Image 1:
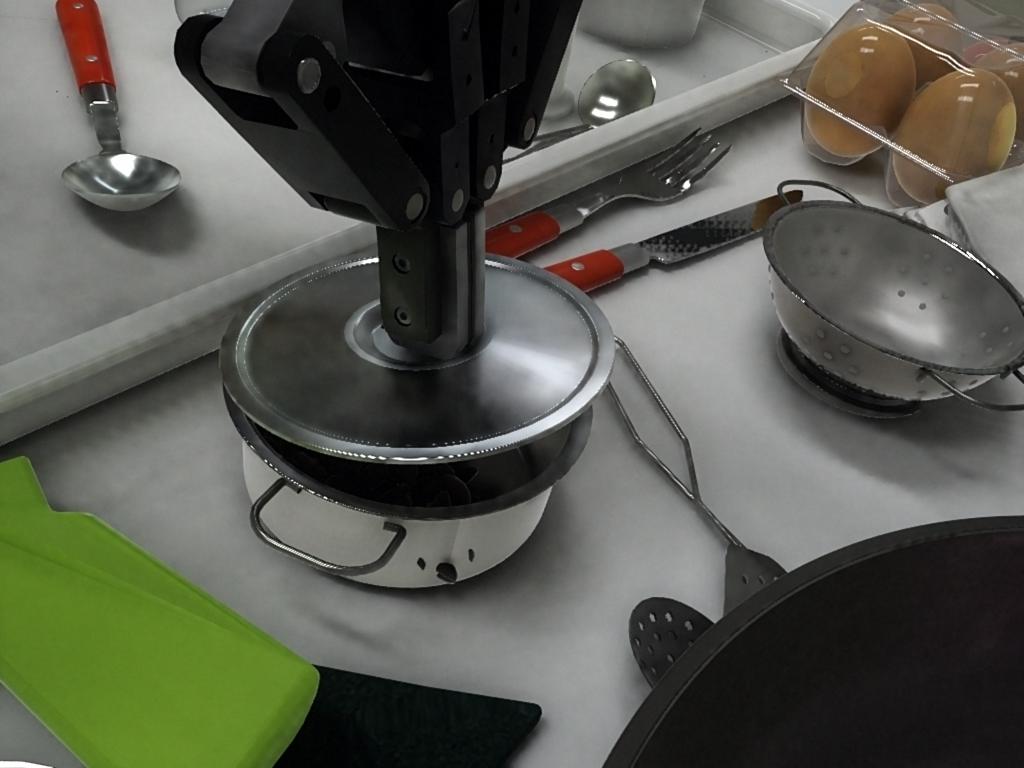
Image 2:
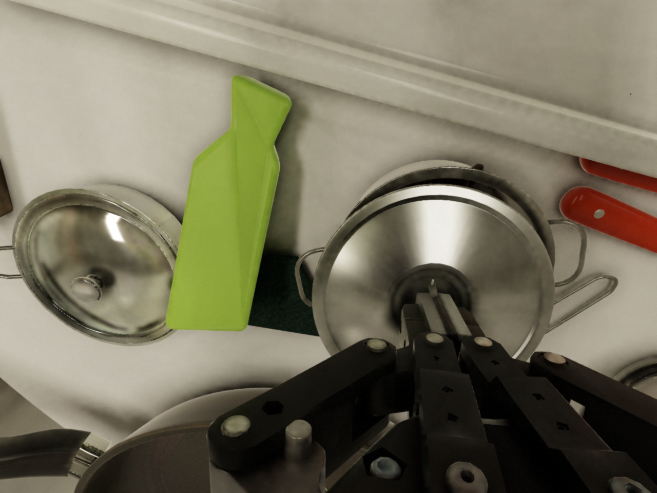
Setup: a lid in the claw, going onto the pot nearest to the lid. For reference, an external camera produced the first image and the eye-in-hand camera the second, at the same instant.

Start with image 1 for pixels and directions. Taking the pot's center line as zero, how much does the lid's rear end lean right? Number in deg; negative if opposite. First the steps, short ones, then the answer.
Leading end at [419, 344]
10 mm back along its center line: [418, 311]
If it were straight, that would be at [424, 314]
The difference has a component of 6.3 px left
At about 4.0 px/mm, that's 6.3 / 4.0 = 1.6 mm
Its rear end leans asin(1.6 / 10) = 9° that way, so its leading end points right
Answer: -9
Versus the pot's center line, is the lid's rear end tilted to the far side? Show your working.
Leading end at [419, 344]
10 mm back along its center line: [418, 311]
If it were straight, that would be at [424, 314]
The difference has a component of 2.5 px to the far side
At about 2.42 px/mm, that's 2.5 / 2.42 = 1.0 mm
Its rear end leans asin(1.0 / 10) = 6° that way, so its leading end points to the near side
Answer: yes
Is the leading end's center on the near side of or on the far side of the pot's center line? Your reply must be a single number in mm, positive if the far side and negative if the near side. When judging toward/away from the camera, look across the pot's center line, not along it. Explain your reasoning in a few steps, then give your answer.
Image 1: leading end at [419, 344], pot at [412, 380]
Image 2: leading end at [429, 301], pot at [438, 272]
Let g be the gap along the axis, d the offset away from image 1's camera, and s the offset to the right in image 1
s ≈ 0.5 mm
In image 1 it looks 9.4 mm out along the axis: 0.76 g + 0.65 d = 9.4
In image 2 it looks -6.8 mm across the axis (right is positive): 0.99 d + 0.12 s = -6.8
Solving: g = 18.3 mm, d = -6.9 mm
Answer: -6.9
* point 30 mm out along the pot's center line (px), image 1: [426, 292]
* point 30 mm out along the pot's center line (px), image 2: [448, 312]
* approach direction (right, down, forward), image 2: [0.11, -0.46, 0.88]
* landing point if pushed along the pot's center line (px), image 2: [424, 278]
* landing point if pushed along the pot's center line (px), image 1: [411, 397]
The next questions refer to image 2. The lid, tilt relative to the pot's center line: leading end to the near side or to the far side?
far side
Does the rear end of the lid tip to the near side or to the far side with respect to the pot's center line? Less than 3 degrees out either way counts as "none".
near side
